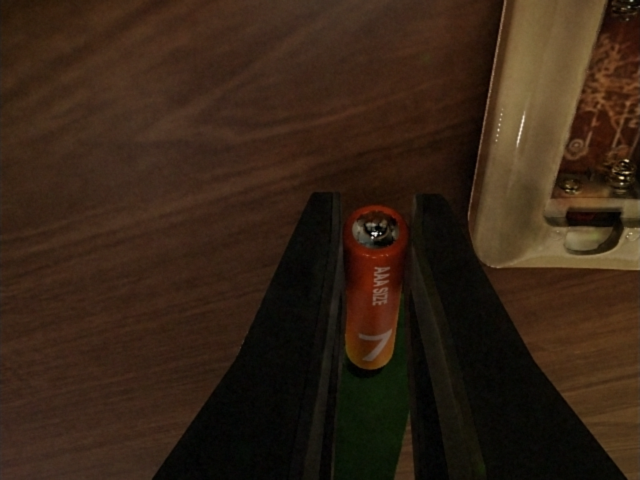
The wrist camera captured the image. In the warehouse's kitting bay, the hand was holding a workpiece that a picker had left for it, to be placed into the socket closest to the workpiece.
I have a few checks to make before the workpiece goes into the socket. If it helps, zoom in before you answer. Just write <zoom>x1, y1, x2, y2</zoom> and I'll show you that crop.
<zoom>250, 230, 480, 460</zoom>
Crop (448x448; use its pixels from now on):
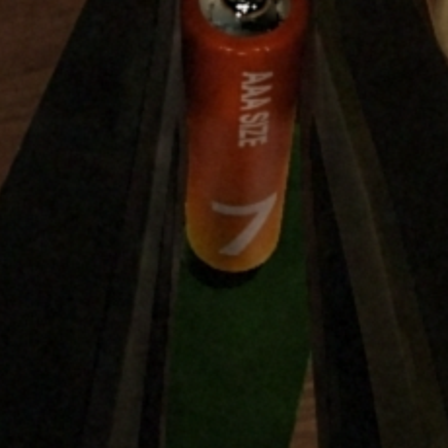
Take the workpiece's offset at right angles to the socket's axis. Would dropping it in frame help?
No
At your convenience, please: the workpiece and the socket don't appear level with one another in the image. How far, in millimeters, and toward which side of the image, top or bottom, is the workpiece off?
Toward the bottom, 2.9 mm
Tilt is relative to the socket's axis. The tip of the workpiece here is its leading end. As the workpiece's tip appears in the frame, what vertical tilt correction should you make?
Tip tilted up
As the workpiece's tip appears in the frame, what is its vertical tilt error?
Tip tilted down
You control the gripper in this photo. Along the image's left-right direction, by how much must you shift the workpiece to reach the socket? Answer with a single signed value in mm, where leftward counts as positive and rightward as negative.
+0.8 mm
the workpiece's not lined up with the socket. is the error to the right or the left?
to the right
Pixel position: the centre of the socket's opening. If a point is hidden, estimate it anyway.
[222, 245]
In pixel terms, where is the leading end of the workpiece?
[232, 230]
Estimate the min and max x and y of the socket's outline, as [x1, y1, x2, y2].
[179, 203, 266, 288]
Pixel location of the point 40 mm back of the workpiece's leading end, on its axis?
[244, 19]
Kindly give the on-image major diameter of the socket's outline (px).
87 px
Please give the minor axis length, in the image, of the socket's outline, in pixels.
85 px
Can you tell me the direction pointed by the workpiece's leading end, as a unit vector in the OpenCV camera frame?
[0.05, 0.58, 0.81]
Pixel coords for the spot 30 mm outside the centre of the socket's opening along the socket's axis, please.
[225, 173]
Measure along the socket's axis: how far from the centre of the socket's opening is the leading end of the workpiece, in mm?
Unclear when looking along the axis: about 8 to 23 mm. A look from the side would help.
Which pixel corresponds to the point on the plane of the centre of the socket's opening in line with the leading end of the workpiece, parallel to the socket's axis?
[230, 268]
